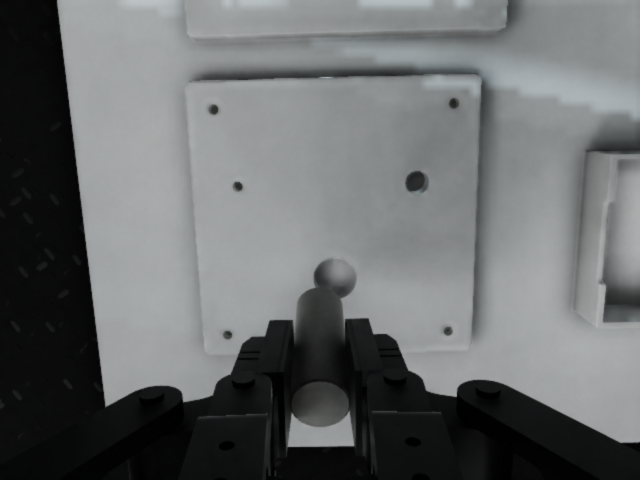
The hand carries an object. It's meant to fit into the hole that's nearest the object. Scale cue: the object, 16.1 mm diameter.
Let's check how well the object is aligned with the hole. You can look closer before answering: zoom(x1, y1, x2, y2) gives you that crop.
zoom(210, 190, 420, 400)
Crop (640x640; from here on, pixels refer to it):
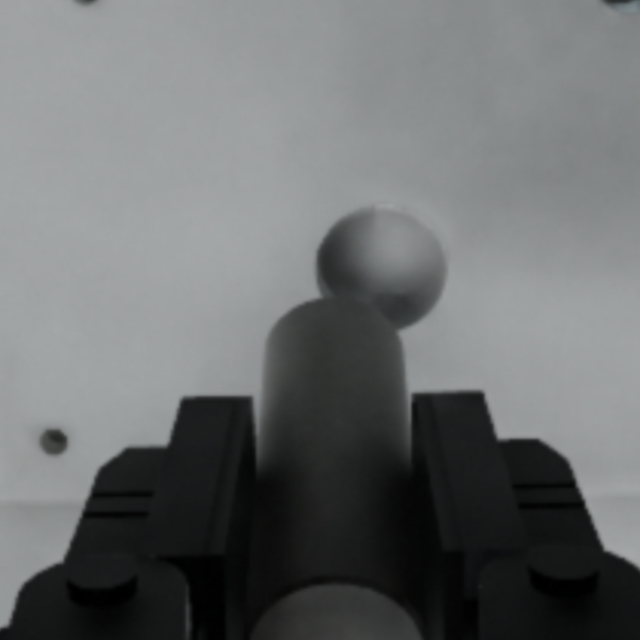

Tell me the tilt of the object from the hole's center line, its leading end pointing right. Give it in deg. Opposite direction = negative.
-1

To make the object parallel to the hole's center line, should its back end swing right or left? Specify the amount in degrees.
1 degree left

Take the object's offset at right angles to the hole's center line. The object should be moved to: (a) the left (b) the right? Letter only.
b

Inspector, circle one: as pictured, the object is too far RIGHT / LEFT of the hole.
Left

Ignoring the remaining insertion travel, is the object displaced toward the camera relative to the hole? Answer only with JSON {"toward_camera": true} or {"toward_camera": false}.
{"toward_camera": false}

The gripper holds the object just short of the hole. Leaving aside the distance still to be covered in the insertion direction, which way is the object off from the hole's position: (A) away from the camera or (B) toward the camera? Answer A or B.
A

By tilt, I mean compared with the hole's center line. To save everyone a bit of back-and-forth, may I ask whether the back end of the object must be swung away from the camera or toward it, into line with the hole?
Toward

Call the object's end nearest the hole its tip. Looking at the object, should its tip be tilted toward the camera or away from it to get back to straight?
away

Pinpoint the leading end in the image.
(333, 357)

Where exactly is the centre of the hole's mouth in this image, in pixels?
(381, 269)

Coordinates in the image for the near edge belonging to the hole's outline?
(382, 205)

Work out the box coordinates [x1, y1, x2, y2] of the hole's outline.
[316, 206, 446, 331]

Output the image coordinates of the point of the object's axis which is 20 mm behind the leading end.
(334, 457)

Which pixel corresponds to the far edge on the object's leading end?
(333, 417)

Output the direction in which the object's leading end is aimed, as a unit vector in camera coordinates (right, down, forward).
[0.00, -0.40, 0.92]

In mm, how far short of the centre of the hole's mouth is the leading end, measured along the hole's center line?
29 mm

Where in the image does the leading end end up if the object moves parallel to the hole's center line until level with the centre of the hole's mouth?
(337, 283)
